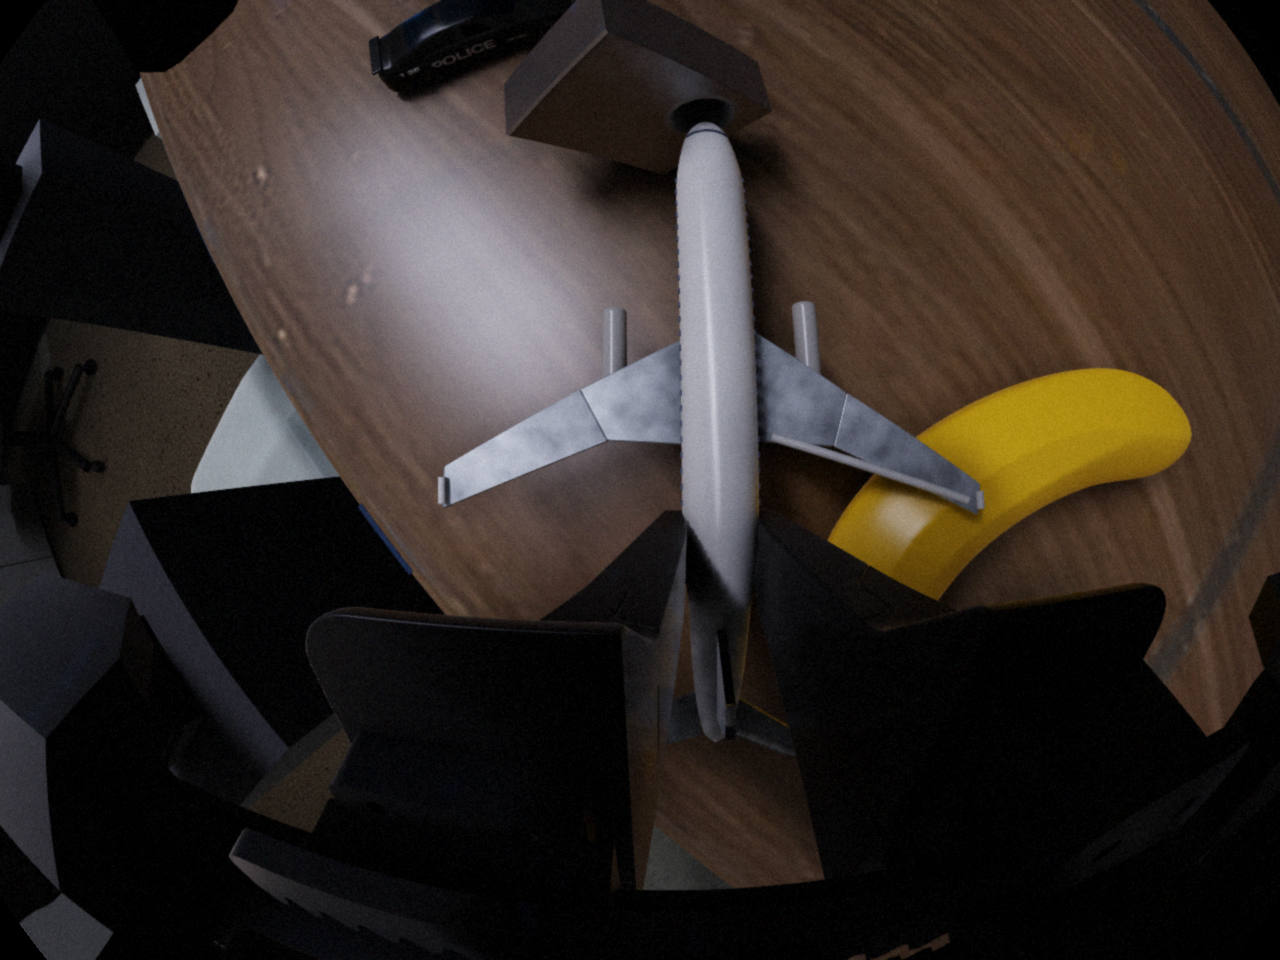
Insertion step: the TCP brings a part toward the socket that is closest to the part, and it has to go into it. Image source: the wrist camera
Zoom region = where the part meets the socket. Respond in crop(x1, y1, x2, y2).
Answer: crop(600, 90, 860, 350)
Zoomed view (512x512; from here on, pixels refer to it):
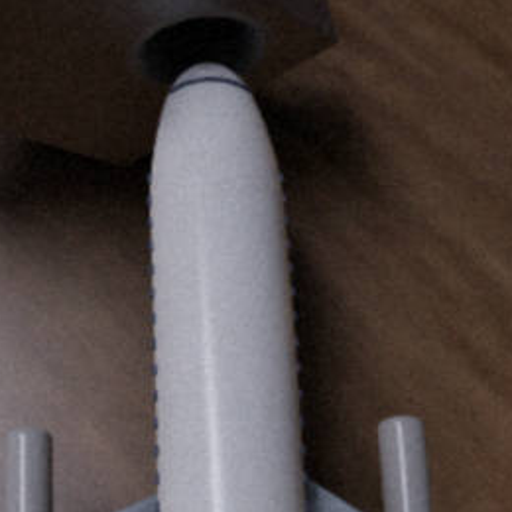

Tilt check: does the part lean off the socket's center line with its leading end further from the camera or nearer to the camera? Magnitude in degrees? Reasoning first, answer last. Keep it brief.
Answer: If it were straight, the part would be seen about 56° from end-on
It's seen about 50° from end-on
Its rear end leans 56 - 50 = 6° nearer to the camera, so its leading end points further from the camera
Answer: 6° further

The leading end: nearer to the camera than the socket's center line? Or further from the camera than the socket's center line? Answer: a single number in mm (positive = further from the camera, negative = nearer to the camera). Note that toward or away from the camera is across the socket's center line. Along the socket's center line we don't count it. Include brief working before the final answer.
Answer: Leading end at (206, 69), socket at (201, 53)
Gap along the axis ≈ 2.6 mm
Pushed straight in, it lands at (203, 53)
Its miss has a component of 0.6 px further from the camera
Scale that way ≈ 4.25 px/mm
Offset = 0.6 / 4.25 = 0.1 mm
Answer: 0.1

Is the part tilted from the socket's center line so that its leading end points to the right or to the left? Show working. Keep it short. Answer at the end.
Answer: Leading end at (206, 69)
50 mm back along its center line: (233, 426)
If it were straight, that would be at (277, 435)
The difference has a component of 41.4 px to the left
At about 9.01 px/mm, that's 41.4 / 9.01 = 4.6 mm
Its rear end leans asin(4.6 / 50) = 5° that way, so its leading end points to the right
Answer: right
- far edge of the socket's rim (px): (208, 85)
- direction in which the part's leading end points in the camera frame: [-0.01, -1.00, 0.02]
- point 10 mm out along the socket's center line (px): (215, 115)
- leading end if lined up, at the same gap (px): (205, 69)
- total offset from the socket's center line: 0.2 mm
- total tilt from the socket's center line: 8°
